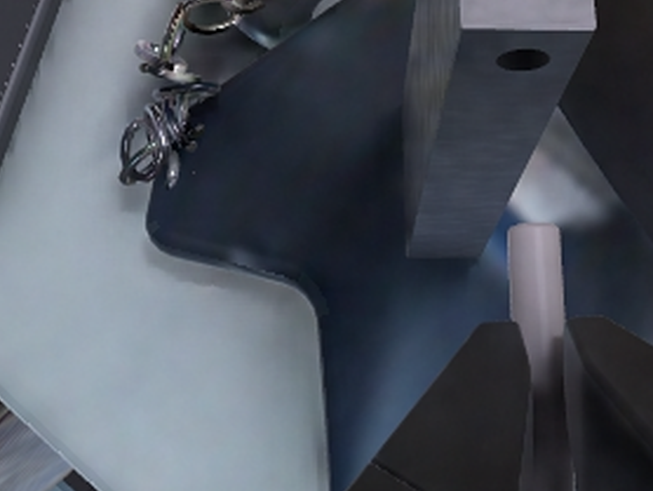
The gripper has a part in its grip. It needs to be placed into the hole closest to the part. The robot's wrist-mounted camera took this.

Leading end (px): [532, 226]
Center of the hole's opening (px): [523, 60]
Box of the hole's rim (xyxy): [495, 48, 550, 71]
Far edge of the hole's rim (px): [523, 71]
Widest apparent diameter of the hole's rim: 55 px
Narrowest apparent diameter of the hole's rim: 22 px
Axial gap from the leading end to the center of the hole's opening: 19.9 mm
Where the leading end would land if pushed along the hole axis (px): [522, 54]
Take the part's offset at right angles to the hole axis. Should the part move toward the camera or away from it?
away
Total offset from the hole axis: 1.7 mm
